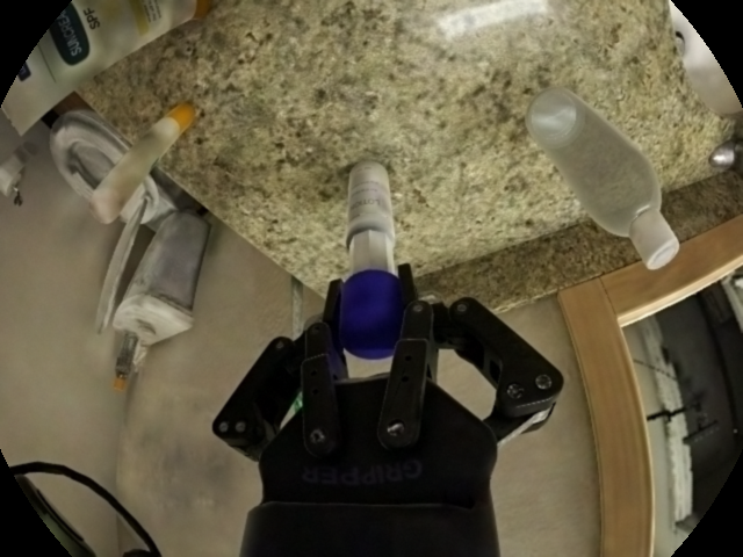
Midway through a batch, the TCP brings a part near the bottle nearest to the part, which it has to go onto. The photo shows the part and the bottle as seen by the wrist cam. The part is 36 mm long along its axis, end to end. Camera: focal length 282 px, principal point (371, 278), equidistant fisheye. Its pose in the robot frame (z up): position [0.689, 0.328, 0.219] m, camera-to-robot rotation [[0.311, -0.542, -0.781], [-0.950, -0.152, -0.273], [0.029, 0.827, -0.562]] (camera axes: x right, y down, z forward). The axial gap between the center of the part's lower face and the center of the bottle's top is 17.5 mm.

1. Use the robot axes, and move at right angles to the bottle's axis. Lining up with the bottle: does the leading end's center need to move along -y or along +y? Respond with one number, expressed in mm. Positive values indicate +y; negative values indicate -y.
-4.4
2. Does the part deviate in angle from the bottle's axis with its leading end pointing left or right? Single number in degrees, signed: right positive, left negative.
0
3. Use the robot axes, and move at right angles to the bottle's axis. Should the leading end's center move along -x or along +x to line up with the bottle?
-x
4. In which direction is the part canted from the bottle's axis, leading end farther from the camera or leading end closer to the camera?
Farther
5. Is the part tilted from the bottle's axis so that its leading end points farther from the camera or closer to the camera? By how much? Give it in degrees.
Farther, 13°
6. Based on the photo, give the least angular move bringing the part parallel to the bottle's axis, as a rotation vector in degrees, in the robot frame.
[5, -12, 0]
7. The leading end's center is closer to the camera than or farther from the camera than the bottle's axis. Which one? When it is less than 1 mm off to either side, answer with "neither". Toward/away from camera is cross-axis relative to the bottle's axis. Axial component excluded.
Closer
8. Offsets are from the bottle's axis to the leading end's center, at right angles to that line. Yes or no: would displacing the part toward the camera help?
No
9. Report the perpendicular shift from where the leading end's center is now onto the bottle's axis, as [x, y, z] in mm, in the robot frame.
[-14.3, -4.4, 0.0]
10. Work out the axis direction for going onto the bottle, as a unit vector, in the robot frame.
[0.00, 0.00, -1.00]
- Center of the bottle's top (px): (371, 282)
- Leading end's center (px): (373, 293)
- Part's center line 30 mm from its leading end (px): (374, 336)
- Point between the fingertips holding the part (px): (373, 283)
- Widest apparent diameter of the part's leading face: 63 px
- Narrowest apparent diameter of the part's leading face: 44 px
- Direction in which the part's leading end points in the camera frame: [-0.02, -0.68, 0.73]
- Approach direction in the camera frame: [-0.03, -0.83, 0.56]
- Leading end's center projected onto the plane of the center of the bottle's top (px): (372, 268)
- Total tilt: 13°
